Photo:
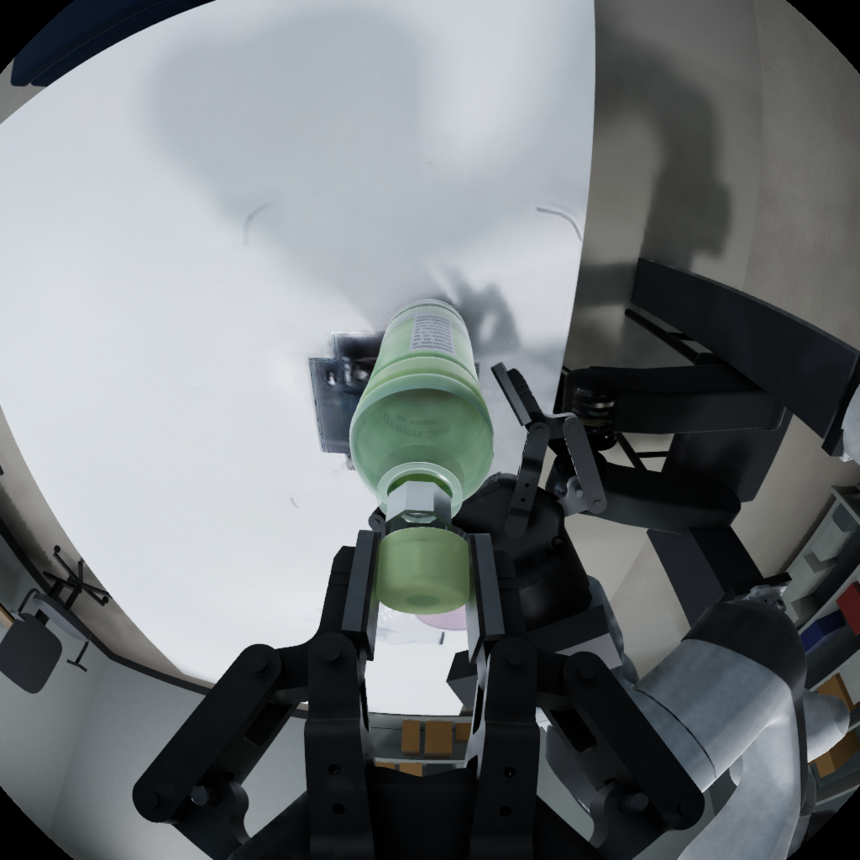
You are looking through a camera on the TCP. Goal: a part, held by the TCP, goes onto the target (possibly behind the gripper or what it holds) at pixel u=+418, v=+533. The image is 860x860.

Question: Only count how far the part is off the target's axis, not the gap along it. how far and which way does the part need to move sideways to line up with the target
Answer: 2.2 mm left
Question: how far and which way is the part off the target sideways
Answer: 2.2 mm right
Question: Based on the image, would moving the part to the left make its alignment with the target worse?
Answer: No
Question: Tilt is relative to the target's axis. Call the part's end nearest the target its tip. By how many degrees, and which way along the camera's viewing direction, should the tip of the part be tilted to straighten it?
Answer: 12° away from the camera
